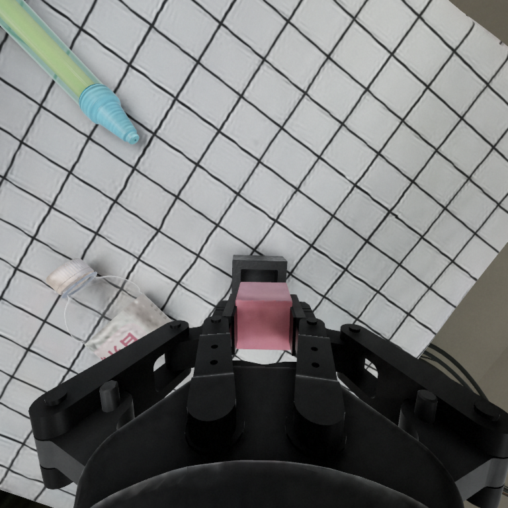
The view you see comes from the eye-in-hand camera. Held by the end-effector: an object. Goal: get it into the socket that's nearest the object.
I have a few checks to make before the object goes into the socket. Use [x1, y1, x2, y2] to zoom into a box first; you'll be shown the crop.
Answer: [210, 240, 320, 350]
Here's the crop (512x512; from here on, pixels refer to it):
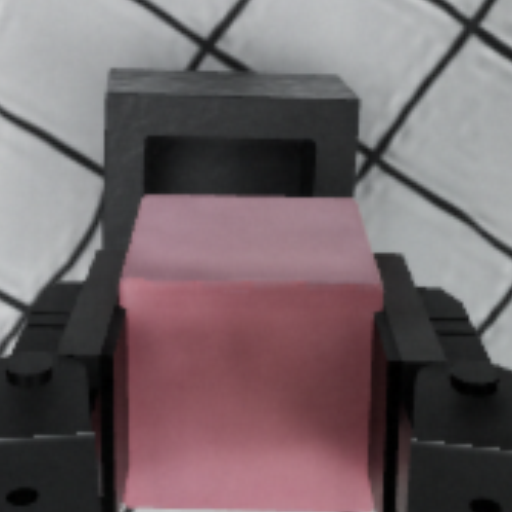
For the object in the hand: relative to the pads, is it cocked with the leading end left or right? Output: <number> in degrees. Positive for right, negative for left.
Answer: 0
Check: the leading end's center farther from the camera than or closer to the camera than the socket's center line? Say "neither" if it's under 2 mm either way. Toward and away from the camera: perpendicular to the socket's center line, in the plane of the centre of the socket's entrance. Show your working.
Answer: Leading end at (248, 292), socket at (227, 218)
Gap along the axis ≈ 59.6 mm
Pushed straight in, it lands at (220, 182)
Its miss has a component of 36.8 px closer to the camera
Scale that way ≈ 4.6 px/mm
Offset = 36.8 / 4.6 = 8.0 mm
=> Closer
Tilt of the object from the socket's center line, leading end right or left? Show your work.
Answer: Leading end at (248, 292)
30 mm back along its center line: (249, 390)
If it were straight, that would be at (270, 383)
The difference has a component of 22.4 px left
At about 7.8 px/mm, that's 22.4 / 7.8 = 2.9 mm
Its rear end leans asin(2.9 / 30) = 6° that way, so its leading end points right
=> Right
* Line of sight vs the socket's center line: 19 degrees
